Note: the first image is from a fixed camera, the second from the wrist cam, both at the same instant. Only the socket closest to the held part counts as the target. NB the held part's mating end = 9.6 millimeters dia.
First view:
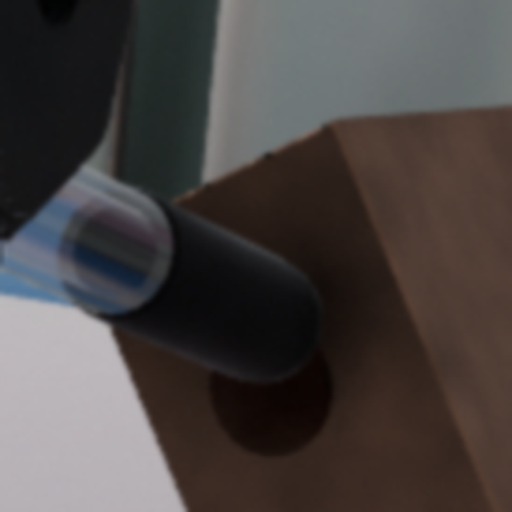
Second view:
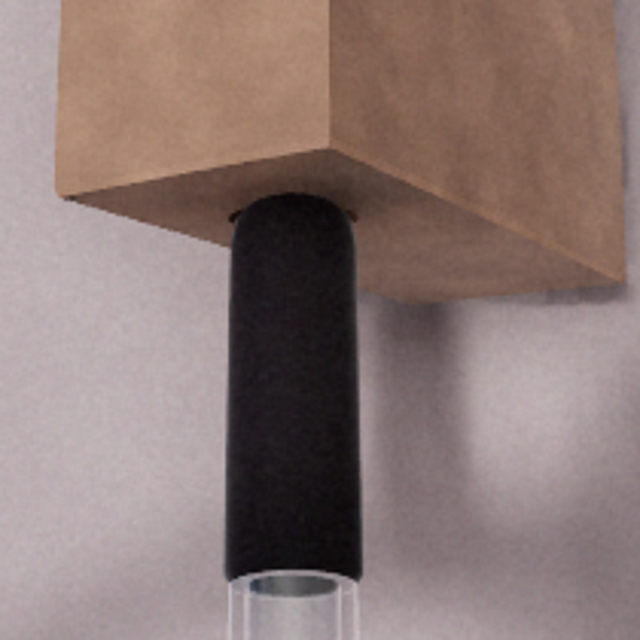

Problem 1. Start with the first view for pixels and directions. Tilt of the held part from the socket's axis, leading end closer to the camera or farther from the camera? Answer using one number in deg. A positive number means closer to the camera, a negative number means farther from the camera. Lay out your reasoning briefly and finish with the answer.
Leading end at [272, 325]
30 mm back along its center line: [107, 247]
If it were straight, that would be at [92, 353]
The difference has a component of 26.1 px closer to the camera
At about 12.6 px/mm, that's 26.1 / 12.6 = 2.1 mm
Its back end leans asin(2.1 / 30) = 4° that way, so its leading end points farther from the camera
Answer: -4
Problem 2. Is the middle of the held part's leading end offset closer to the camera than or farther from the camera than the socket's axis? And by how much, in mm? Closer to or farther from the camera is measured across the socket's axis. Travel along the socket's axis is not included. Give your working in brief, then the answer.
The first view: leading end at [272, 325], socket at [270, 389]
The second view: leading end at [293, 217], socket at [293, 218]
Let g be the gap along the axis, d the offset away from the first view's camera, and s the offset downward in the first view
s ≈ -4.7 mm
In the first view it looks -0.9 mm out along the axis: 0.43 g + 0.9 d + 0.01 s = -0.9
In the second view it looks -0.1 mm out along the axis: 0.97 g + 0.07 d + 0.22 s = -0.1
Solving: g = 1.1 mm, d = -1.5 mm
Answer: 1.5 mm closer
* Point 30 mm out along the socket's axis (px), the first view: [91, 420]
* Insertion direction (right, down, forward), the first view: [0.43, -0.14, 0.89]
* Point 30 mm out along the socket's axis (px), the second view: [295, 599]
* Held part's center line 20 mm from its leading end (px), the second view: [292, 467]
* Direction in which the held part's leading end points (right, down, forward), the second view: [-0.01, -0.95, 0.30]
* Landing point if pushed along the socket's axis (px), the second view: [293, 203]
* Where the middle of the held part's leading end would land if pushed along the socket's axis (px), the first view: [278, 324]
